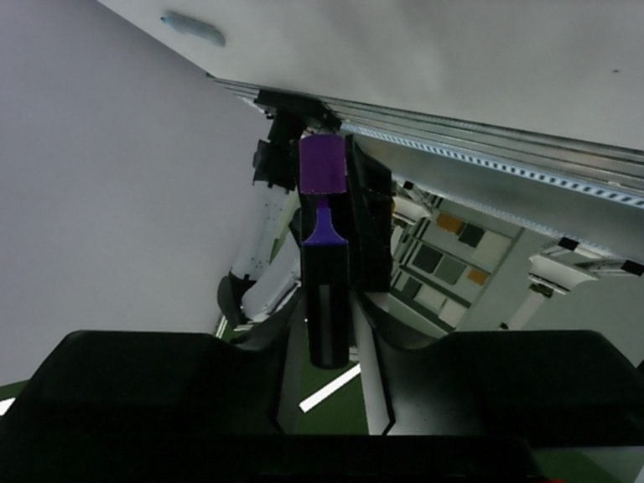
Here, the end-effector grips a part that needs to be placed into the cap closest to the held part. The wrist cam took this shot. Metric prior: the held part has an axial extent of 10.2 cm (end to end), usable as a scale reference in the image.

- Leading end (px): (323, 197)
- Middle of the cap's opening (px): (323, 191)
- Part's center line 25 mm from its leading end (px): (324, 239)
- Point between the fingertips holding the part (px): (326, 283)
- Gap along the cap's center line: 0.0033 m
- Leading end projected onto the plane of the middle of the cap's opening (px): (323, 192)

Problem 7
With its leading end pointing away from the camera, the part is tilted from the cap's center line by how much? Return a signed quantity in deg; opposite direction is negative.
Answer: 3

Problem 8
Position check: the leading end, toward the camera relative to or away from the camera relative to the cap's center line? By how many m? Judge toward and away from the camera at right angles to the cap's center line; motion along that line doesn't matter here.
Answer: Can't tell exactly from this view: somewhere between 0.0060 m toward and 0.0150 m away. I'd look again from closer, or from another side.
